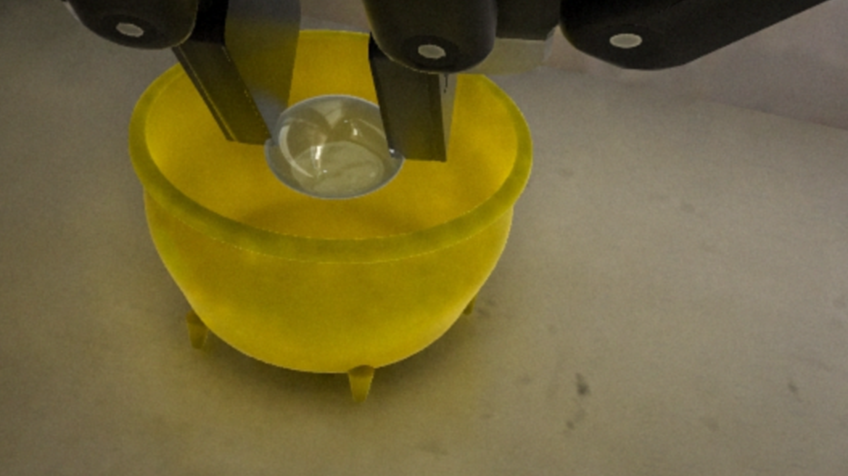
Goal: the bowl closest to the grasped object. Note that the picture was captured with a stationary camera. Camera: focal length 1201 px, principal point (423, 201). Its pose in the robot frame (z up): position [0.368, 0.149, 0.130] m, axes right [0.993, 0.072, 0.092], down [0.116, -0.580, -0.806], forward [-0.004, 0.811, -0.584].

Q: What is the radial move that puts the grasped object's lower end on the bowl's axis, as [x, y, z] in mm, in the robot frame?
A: [-2.0, 15.7, 0.0]

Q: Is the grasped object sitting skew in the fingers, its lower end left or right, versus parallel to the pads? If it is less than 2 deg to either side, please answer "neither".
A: neither

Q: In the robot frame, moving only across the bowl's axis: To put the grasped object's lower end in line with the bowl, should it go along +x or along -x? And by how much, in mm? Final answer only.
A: -x, 2 mm

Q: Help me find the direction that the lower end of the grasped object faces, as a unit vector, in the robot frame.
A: [0.05, -0.02, -1.00]

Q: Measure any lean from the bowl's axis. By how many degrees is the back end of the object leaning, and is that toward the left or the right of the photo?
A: 3°, toward the left.

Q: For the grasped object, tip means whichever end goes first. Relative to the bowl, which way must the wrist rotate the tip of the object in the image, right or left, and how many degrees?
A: Left, 3 degrees

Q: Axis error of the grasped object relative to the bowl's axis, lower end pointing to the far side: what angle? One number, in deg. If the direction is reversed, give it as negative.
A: -1

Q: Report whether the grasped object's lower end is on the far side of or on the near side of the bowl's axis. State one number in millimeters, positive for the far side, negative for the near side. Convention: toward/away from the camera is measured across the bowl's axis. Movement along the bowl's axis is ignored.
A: -16

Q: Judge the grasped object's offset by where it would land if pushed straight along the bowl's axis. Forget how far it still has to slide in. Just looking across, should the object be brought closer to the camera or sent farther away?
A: farther away

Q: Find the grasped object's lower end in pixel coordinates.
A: (334, 169)

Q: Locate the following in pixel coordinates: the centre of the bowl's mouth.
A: (334, 124)

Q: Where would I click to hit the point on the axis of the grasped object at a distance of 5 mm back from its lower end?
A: (334, 137)

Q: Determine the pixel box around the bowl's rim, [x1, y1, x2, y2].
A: [147, 35, 515, 237]

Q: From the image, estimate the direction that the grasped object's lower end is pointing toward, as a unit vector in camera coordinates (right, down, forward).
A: [-0.04, 0.82, 0.57]

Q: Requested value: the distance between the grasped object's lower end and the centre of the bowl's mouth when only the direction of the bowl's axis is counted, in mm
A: 3 mm

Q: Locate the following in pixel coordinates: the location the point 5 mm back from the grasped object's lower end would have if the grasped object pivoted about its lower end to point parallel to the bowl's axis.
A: (336, 138)

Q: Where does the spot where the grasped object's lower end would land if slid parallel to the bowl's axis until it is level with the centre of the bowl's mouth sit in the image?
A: (333, 186)
